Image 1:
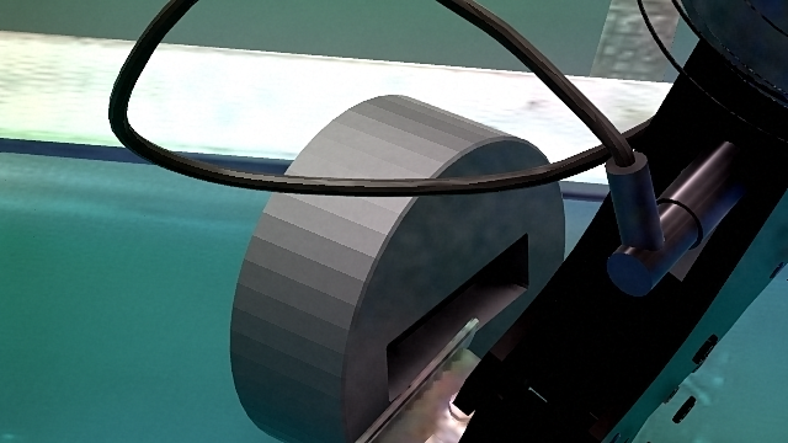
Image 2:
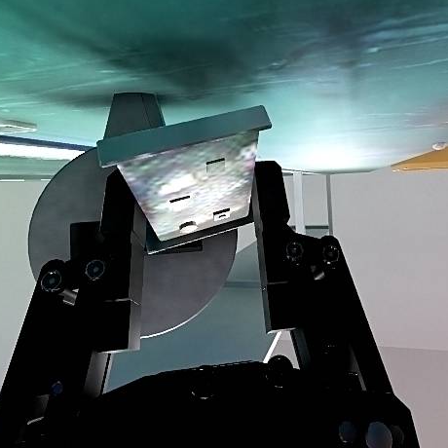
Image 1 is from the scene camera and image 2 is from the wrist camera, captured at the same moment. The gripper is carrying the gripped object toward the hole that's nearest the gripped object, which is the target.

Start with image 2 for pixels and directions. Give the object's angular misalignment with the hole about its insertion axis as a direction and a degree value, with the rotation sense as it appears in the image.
anticlockwise 13 deg
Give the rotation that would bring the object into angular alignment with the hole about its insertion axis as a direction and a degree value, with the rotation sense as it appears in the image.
clockwise 13 deg
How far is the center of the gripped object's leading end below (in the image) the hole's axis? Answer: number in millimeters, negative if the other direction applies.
-5.0
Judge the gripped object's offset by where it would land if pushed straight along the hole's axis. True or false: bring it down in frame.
True
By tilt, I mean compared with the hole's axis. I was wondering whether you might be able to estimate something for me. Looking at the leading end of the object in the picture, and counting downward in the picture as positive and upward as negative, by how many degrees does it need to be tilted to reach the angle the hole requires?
-26°
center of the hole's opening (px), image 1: (459, 315)
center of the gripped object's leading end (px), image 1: (401, 399)
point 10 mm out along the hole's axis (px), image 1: (499, 332)
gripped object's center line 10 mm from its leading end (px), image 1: (439, 430)
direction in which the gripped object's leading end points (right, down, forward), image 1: [-0.77, -0.62, 0.18]
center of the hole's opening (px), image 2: (138, 237)
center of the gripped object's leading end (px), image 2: (204, 224)
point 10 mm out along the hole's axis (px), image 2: (134, 241)
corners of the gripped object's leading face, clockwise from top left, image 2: (143, 227), (254, 196), (262, 220), (148, 255)
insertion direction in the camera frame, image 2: [-0.20, 0.05, 0.98]
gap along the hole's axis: 4.0 mm
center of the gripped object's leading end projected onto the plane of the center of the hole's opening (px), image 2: (204, 223)
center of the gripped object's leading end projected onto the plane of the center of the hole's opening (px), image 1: (385, 392)
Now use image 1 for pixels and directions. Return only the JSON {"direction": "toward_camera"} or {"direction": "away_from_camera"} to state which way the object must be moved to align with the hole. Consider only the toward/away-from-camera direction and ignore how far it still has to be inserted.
{"direction": "away_from_camera"}
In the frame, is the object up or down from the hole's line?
It's down from the line in the frame.
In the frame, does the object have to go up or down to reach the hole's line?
It has to go up in the frame.
